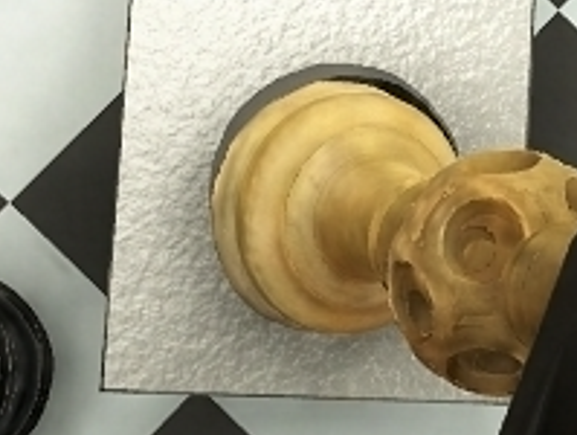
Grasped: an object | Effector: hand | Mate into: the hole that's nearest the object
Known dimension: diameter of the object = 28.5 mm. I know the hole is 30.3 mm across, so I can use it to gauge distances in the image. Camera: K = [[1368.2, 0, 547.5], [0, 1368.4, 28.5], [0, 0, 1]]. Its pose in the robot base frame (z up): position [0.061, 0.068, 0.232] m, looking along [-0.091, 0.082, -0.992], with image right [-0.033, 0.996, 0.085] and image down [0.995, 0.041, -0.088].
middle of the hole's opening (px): [336, 188]
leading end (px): [329, 204]
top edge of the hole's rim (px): [337, 61]
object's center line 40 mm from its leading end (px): [498, 259]
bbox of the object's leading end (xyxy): [209, 81, 440, 329]
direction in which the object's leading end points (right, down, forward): [-0.52, -0.01, 0.85]
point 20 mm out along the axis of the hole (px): [323, 193]
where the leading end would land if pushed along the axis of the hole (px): [333, 202]
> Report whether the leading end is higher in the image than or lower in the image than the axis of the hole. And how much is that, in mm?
lower, 2 mm
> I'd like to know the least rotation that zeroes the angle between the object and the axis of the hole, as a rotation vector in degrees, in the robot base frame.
[27, -4, 0]
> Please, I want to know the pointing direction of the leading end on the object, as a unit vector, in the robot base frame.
[-0.07, -0.45, -0.89]
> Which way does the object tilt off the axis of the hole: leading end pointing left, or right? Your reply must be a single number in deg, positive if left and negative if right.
+26
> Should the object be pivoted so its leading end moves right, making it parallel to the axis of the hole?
yes
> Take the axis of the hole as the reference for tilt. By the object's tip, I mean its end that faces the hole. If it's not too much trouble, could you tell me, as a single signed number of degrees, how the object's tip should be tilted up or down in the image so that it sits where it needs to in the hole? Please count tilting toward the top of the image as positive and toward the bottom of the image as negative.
-5°
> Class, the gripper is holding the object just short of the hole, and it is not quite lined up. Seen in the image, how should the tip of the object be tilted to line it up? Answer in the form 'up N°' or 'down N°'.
down 5°
